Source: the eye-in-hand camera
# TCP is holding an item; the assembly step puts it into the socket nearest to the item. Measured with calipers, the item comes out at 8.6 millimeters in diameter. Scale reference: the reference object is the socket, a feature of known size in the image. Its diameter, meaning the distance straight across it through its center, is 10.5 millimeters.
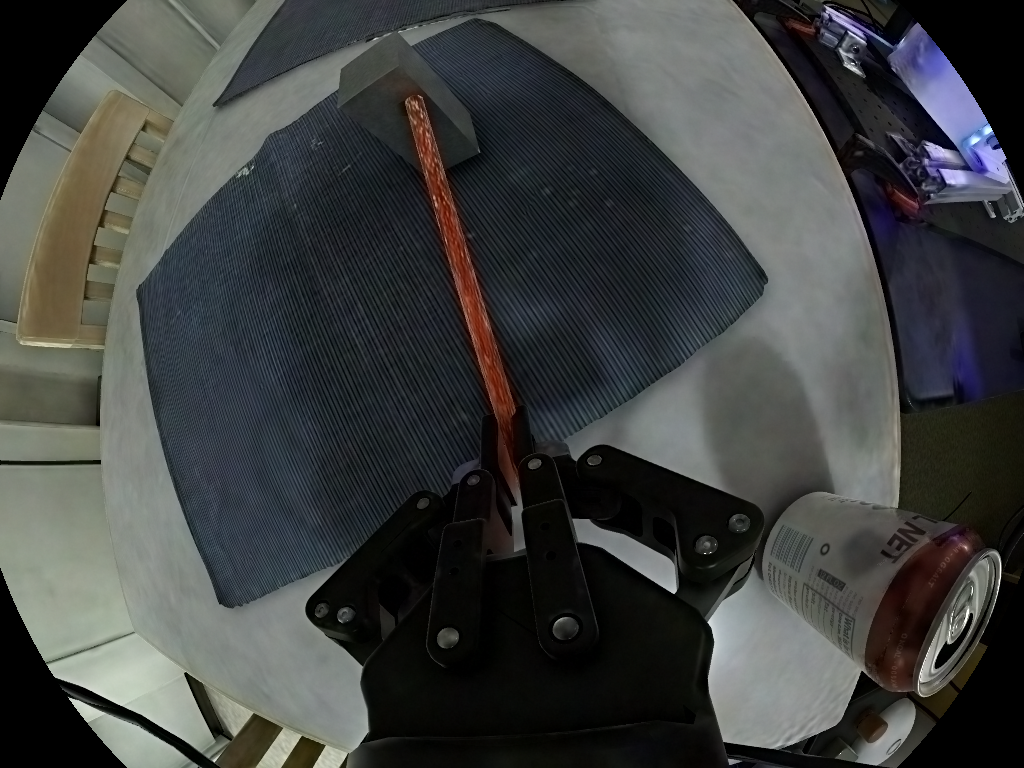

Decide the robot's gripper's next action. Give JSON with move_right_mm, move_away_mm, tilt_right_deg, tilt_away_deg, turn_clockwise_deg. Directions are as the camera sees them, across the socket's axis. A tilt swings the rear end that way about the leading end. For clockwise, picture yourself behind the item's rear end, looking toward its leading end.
{"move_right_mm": -4.1, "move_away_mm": 6.5, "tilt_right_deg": -6, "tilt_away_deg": -13, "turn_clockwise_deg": 0}
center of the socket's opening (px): [406, 108]
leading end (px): [413, 100]
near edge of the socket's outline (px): [405, 100]
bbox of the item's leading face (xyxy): [404, 94, 422, 106]
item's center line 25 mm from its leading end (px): [424, 138]
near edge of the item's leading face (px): [413, 95]
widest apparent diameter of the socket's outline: 21 px
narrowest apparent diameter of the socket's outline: 15 px
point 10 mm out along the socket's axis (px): [407, 120]
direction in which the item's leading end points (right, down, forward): [-0.29, -0.95, -0.11]
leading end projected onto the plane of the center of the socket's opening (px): [413, 97]
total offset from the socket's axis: 7.7 mm
